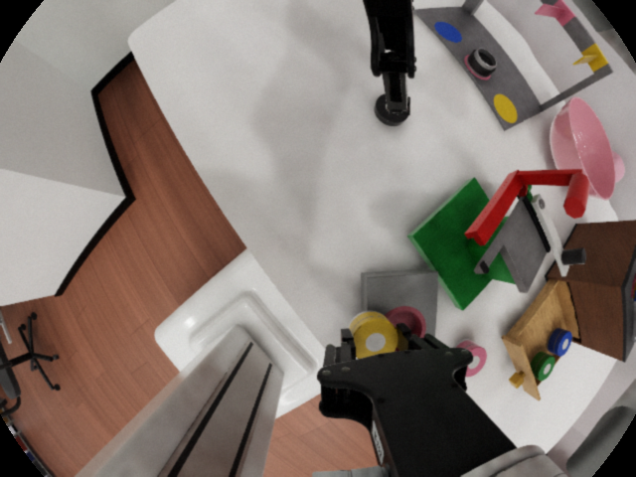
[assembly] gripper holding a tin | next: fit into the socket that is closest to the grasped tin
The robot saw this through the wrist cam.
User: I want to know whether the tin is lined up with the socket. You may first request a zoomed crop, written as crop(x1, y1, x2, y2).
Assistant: crop(290, 270, 460, 440)
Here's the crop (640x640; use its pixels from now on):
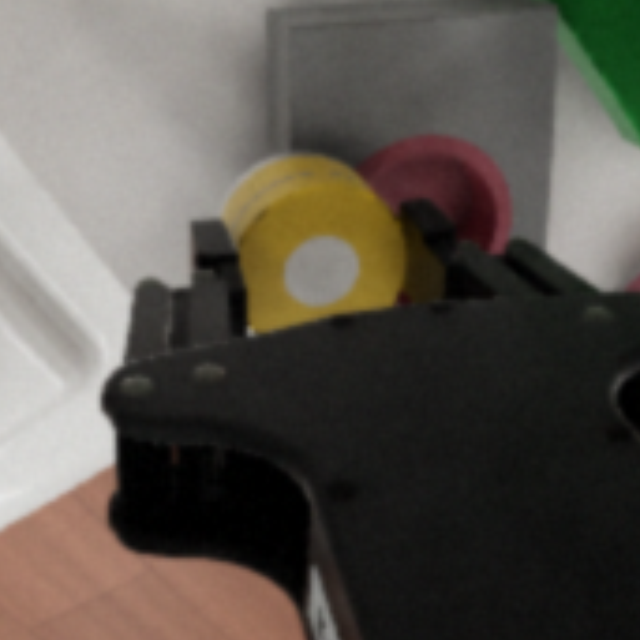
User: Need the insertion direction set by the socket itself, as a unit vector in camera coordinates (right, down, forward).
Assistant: [-0.02, 0.00, 1.00]
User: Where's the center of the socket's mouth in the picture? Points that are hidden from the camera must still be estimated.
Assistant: (419, 233)
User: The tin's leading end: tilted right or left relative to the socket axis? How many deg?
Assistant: 0.2° right
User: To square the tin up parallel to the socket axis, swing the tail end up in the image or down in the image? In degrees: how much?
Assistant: 0.4° down
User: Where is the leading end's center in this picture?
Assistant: (295, 227)
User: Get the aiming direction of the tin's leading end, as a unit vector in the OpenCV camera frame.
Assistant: [-0.01, 0.01, 1.00]
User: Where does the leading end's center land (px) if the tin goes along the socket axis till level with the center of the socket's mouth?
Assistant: (291, 222)
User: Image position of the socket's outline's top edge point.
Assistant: (425, 152)
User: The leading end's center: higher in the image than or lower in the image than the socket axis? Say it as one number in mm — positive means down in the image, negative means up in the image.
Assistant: -5.4
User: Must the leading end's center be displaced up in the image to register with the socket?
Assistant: No
